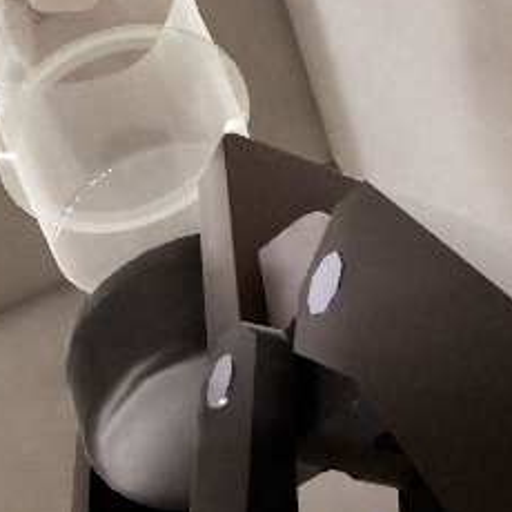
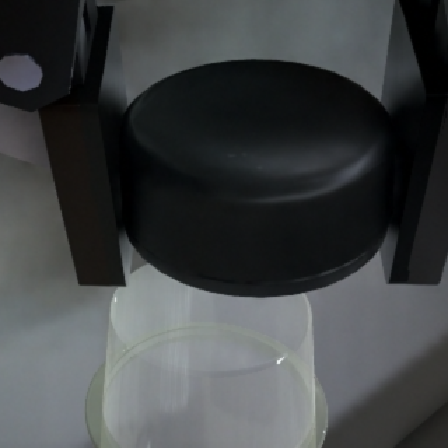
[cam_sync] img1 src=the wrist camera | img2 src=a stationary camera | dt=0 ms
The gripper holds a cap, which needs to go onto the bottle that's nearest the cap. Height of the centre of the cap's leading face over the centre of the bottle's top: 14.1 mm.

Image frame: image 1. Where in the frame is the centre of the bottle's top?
(164, 228)
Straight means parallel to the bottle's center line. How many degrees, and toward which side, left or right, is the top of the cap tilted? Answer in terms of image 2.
2.3 degrees, left
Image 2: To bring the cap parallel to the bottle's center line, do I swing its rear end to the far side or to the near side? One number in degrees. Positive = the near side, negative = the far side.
-7.2
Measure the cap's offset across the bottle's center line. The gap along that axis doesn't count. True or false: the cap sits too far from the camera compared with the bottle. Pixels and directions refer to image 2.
True
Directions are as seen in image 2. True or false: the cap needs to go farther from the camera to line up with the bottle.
False
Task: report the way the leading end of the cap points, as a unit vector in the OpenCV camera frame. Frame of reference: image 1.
[-0.20, -0.62, 0.76]
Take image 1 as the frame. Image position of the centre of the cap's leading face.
(211, 338)
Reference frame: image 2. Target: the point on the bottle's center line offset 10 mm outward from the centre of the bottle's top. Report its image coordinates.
(211, 248)
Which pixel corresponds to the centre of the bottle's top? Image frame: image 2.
(210, 303)
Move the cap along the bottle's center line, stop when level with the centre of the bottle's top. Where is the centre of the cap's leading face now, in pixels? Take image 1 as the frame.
(180, 262)
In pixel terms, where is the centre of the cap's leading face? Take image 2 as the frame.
(252, 206)
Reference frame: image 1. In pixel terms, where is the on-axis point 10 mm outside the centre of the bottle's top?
(185, 282)
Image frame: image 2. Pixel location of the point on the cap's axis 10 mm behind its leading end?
(252, 151)
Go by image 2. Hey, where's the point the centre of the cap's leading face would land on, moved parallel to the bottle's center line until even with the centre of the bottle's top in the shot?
(249, 283)
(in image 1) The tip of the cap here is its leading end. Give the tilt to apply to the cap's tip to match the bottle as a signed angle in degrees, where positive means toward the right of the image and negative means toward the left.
-3.9°
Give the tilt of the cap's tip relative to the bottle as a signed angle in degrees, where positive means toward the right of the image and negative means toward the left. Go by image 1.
+3.9°
